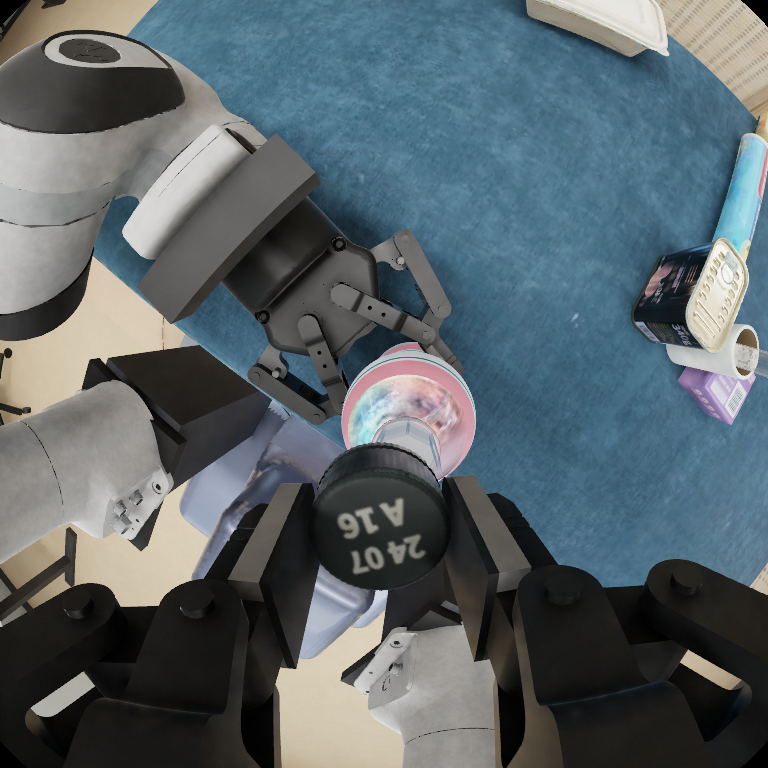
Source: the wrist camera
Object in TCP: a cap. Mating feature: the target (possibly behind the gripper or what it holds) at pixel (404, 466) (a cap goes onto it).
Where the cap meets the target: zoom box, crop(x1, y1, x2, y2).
crop(250, 330, 520, 600)
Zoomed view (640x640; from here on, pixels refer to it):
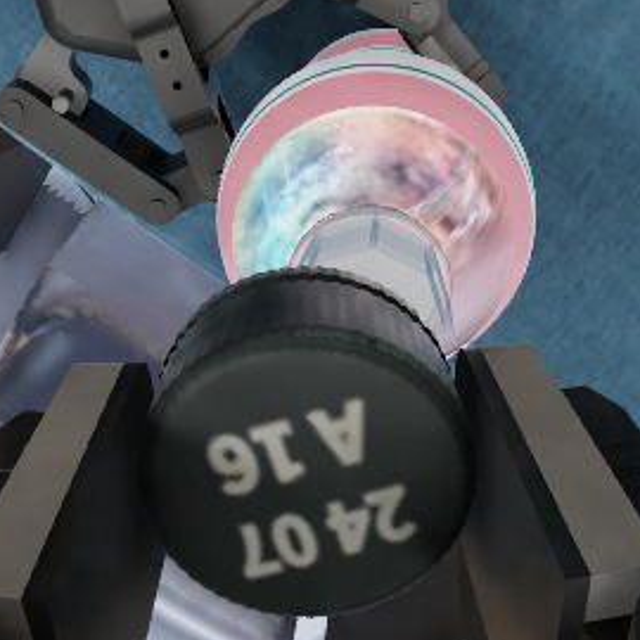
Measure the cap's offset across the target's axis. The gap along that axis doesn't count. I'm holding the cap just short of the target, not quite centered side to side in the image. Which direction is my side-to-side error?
Leftward.
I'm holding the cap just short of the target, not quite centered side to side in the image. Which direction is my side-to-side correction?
Rightward.
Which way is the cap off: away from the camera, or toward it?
toward
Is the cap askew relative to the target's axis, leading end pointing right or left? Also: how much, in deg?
6 degrees left
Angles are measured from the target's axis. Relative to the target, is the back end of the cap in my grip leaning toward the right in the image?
Yes
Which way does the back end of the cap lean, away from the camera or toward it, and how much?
Toward the camera, 4 degrees.
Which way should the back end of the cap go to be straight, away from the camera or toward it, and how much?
Away from the camera, 4 degrees.
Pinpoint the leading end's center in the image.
[305, 404]
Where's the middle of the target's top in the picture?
[365, 323]
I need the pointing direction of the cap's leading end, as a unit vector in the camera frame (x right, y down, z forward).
[-0.02, -0.10, 0.99]
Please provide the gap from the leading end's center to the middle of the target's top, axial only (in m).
0.0342
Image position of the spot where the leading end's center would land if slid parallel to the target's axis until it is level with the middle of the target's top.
[331, 293]
